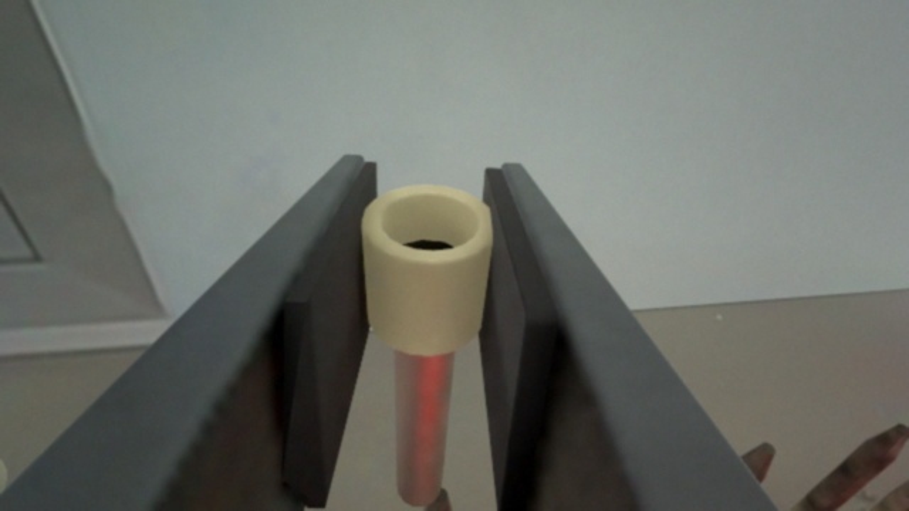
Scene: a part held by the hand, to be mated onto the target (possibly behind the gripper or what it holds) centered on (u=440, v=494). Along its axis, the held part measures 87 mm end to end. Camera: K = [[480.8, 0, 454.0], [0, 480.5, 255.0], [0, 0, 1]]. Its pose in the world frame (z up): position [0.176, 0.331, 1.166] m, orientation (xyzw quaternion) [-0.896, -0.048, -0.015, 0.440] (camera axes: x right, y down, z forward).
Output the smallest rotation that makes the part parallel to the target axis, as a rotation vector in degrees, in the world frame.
[-1, 0, 0]
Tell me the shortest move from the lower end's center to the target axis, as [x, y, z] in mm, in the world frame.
[5.9, -1.4, 0.0]
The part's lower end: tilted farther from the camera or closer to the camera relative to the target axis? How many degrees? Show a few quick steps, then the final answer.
Lower end at [419, 483]
50 mm back along its center line: [424, 365]
If it were straight, that would be at [425, 363]
The difference has a component of 2.6 px closer to the camera
At about 3.87 px/mm, that's 2.6 / 3.87 = 0.7 mm
Its rear end leans asin(0.7 / 50) = 1° that way, so its lower end points farther from the camera
Answer: 1° farther
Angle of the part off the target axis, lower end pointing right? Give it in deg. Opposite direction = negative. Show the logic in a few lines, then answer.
Lower end at [419, 483]
50 mm back along its center line: [424, 365]
If it were straight, that would be at [425, 363]
The difference has a component of 0.9 px left
At about 4.88 px/mm, that's 0.9 / 4.88 = 0.2 mm
Its rear end leans asin(0.2 / 50) = 0° that way
Answer: 0
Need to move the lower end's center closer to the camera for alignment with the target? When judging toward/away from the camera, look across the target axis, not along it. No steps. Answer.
Yes
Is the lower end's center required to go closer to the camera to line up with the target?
Yes
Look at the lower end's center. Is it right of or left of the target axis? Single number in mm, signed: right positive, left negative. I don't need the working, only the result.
-5.8
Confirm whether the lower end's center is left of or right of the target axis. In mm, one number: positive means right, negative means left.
-5.8
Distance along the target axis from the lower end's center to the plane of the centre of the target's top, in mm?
2.0 mm
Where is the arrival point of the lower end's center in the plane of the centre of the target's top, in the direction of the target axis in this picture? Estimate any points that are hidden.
[419, 487]
